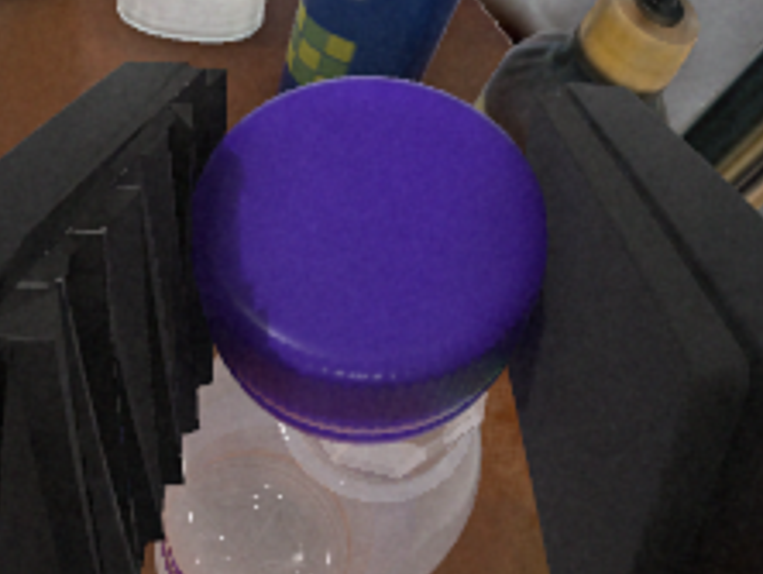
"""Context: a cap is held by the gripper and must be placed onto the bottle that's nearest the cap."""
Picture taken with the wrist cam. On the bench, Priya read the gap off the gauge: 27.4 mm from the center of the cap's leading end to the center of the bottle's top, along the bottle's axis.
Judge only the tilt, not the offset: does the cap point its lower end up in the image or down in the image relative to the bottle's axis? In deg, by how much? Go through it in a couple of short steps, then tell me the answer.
Lower end at [364, 299]
10 mm back along its center line: [368, 246]
If it were straight, that would be at [391, 251]
The difference has a component of 3.6 px up in the image
At about 10.22 px/mm, that's 3.6 / 10.22 = 0.4 mm
Its top leans asin(0.4 / 10) = 2° that way, so its lower end points down in the image
Final answer: 2° down
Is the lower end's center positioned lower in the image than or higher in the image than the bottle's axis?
lower
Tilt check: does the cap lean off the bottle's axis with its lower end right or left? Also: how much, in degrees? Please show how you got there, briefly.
Lower end at [364, 299]
10 mm back along its center line: [368, 246]
If it were straight, that would be at [391, 251]
The difference has a component of 22.4 px left
At about 11.31 px/mm, that's 22.4 / 11.31 = 2.0 mm
Its top leans asin(2.0 / 10) = 12° that way, so its lower end points right
Final answer: 12° right
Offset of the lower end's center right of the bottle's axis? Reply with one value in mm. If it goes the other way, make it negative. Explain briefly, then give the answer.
Lower end at [364, 299], bottle at [405, 366]
Gap along the axis ≈ 27.4 mm
Pushed straight on, it lands at [314, 387]
Its miss has a component of 91.4 px left
Scale that way ≈ 7.65 px/mm
Offset = 91.4 / 7.65 = 11.9 mm
Final answer: -11.9
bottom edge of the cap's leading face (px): [364, 447]
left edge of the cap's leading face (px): [210, 297]
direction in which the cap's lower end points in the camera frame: [-0.03, 0.54, 0.84]
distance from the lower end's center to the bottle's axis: 12.6 mm
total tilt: 12°
